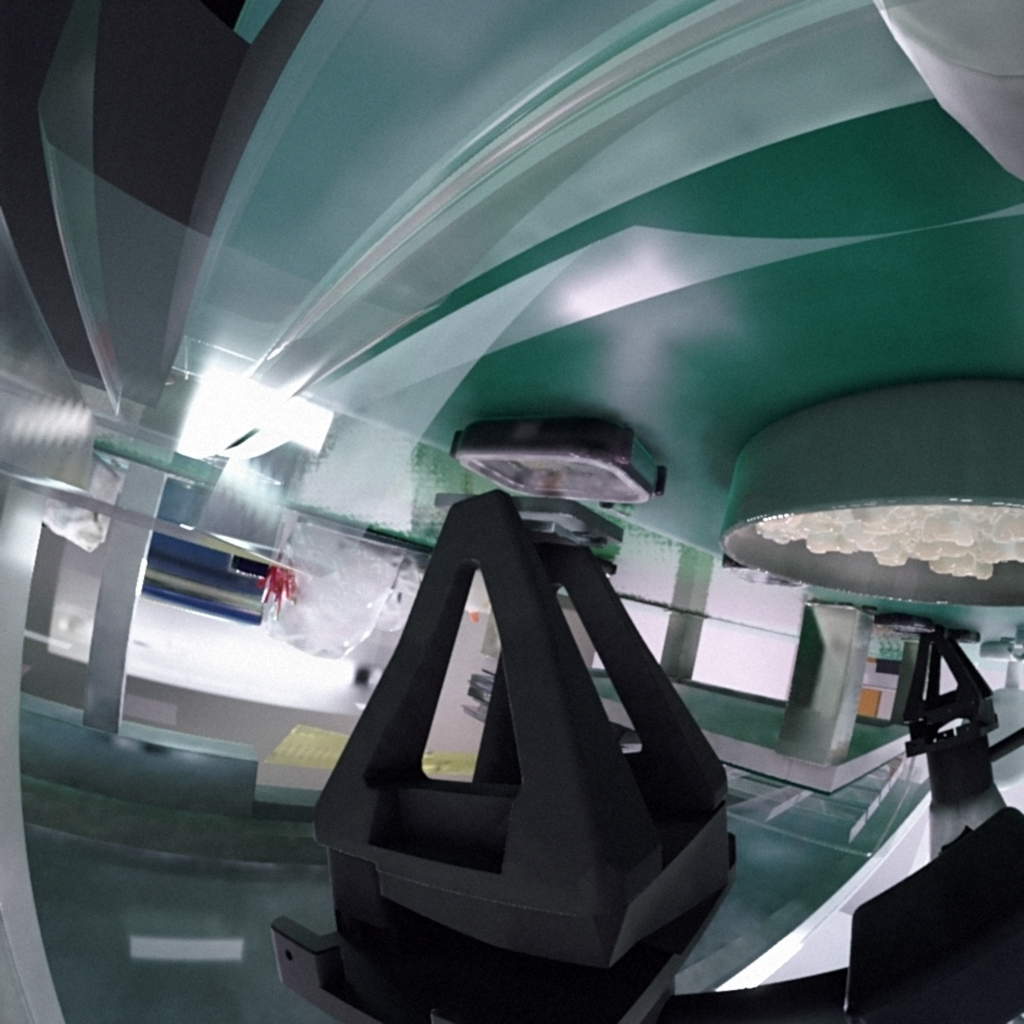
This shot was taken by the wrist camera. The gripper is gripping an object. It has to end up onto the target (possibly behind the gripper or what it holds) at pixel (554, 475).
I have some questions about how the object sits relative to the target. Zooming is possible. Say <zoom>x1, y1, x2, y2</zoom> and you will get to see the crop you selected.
<zoom>370, 280, 710, 620</zoom>
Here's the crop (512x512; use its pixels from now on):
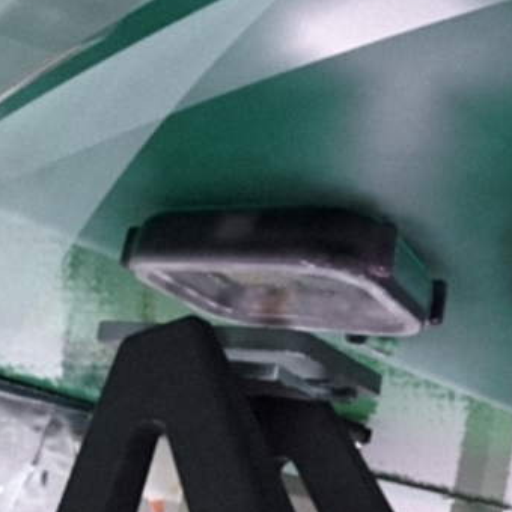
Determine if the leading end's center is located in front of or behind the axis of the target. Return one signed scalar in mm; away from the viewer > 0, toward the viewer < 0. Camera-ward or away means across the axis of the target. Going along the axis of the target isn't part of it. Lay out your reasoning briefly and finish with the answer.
Leading end at (241, 349), target at (278, 294)
Gap along the axis ≈ 10.6 mm
Pushed straight on, it lands at (255, 284)
Its miss has a component of 4.4 px toward the viewer
Scale that way ≈ 1.6 px/mm
Offset = 4.4 / 1.6 = 2.8 mm
=> -2.8
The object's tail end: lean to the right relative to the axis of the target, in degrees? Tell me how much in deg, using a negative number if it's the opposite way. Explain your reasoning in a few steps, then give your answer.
Leading end at (241, 349)
10 mm back along its center line: (229, 412)
If it were straight, that would be at (228, 411)
The difference has a component of 1.5 px to the right
At about 6.5 px/mm, that's 1.5 / 6.5 = 0.2 mm
Its tail end leans asin(0.2 / 10) = 1° that way, so its leading end points to the left
=> +1
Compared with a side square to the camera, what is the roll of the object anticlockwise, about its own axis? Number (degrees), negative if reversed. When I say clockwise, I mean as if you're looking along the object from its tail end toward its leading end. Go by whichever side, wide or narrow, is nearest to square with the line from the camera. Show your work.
Across its leading end, its midline runs from (148, 343) to (352, 356)
Square to the camera, that would run from (122, 327) to (360, 371)
So it's rolled about 34° anticlockwise
=> +34
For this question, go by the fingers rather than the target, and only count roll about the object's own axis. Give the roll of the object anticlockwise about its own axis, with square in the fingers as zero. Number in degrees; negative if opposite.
-1
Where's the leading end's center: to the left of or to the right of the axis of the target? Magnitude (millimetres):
Left, 3.8 mm
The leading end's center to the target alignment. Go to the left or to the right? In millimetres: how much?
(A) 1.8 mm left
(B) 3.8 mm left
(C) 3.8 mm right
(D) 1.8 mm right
C
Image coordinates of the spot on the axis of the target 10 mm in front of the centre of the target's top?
(265, 353)
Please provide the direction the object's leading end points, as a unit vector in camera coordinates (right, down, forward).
[0.19, -0.97, 0.18]
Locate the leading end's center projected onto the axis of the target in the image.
(265, 357)
